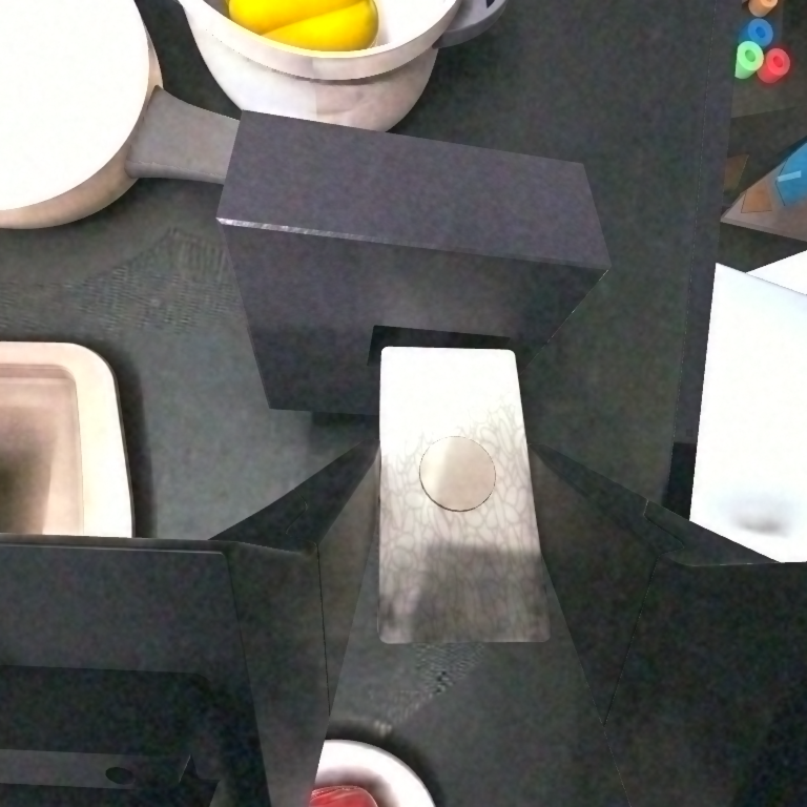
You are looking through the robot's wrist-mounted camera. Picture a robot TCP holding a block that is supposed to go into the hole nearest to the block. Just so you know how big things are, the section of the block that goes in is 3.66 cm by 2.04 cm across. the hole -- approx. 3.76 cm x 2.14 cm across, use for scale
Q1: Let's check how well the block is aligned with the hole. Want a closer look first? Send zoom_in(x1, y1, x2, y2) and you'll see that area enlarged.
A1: zoom_in(220, 280, 680, 740)
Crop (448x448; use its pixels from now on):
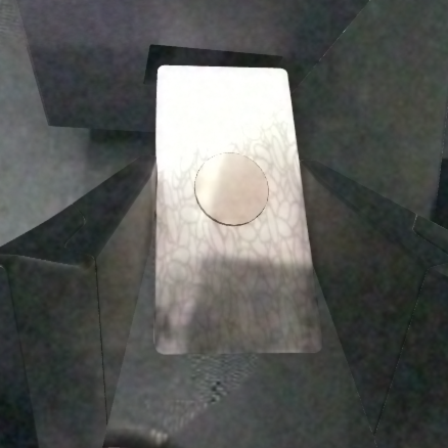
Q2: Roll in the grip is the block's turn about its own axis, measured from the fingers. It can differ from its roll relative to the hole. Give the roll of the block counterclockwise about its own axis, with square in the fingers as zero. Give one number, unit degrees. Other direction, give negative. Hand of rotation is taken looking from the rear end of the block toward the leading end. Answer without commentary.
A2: -4
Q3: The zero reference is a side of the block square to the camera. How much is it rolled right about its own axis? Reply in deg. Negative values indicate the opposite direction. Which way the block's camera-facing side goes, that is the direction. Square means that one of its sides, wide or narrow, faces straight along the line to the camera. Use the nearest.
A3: 10
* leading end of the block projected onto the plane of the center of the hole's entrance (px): [217, 76]
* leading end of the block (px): [217, 83]
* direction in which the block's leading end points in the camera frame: [-0.01, -0.91, 0.42]
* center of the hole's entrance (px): [209, 71]
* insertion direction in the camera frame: [-0.01, -0.90, 0.43]
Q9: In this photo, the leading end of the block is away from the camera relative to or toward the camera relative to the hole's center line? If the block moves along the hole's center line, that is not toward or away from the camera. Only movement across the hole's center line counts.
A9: away
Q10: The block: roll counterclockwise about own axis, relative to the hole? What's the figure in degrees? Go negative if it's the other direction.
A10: 5
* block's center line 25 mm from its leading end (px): [221, 162]
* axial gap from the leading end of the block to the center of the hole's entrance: 2 mm
